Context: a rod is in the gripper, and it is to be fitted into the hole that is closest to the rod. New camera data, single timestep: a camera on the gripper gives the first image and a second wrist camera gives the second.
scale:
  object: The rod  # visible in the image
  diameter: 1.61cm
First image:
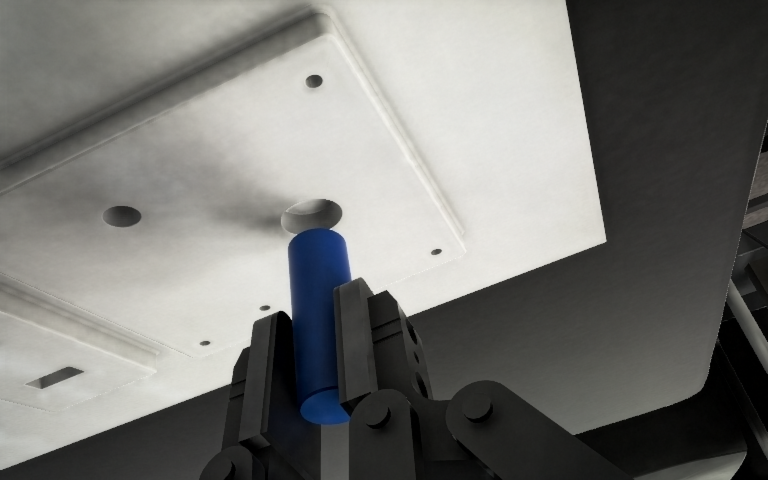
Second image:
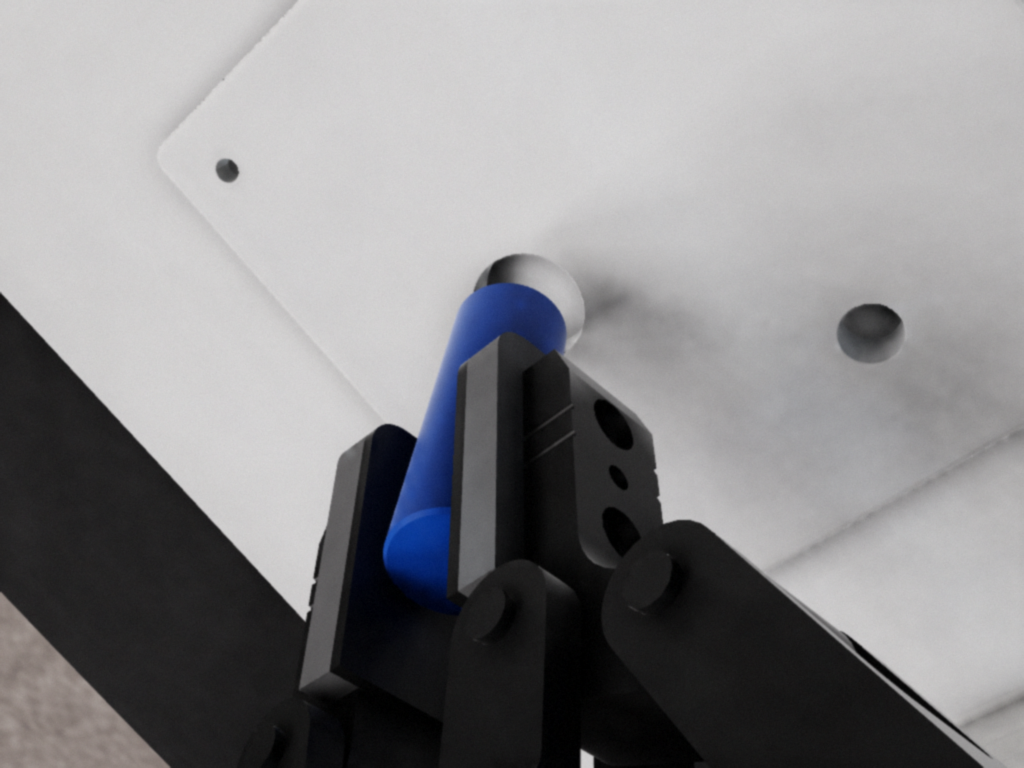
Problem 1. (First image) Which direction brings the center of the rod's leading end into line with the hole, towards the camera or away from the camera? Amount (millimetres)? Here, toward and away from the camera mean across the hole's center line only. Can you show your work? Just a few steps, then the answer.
The first image: leading end at (317, 248), hole at (311, 218)
The second image: leading end at (510, 330), hole at (527, 309)
Let g be the gap along the axis, d the offset away from the first image's camera, and s the offset to the right in the first image
s ≈ -0.2 mm
In the first image it looks 8.3 mm out along the axis: 0.83 g + 0.56 d = 8.3
In the second image it looks 3.9 mm out along the axis: 0.43 g - 0.53 d + 0.74 s = 3.9
Solving: g = 9.8 mm, d = 0.3 mm
Answer: towards, 0.3 mm

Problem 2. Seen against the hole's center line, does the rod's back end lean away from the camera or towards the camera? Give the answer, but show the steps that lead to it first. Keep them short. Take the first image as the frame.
If it were straight, the rod would be seen about 58° from end-on
It's seen about 46° from end-on
Its back end leans 58 - 46 = 12° towards the camera, so its leading end points away from the camera
Answer: towards

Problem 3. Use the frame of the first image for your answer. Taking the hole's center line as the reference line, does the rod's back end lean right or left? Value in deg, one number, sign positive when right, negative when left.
-4
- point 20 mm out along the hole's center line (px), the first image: (324, 279)
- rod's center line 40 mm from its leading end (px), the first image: (330, 372)
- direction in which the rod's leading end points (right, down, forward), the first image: [-0.15, -0.71, 0.69]
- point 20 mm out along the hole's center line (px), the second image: (490, 360)
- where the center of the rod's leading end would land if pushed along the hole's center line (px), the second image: (528, 306)
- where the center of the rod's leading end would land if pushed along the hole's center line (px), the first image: (311, 218)
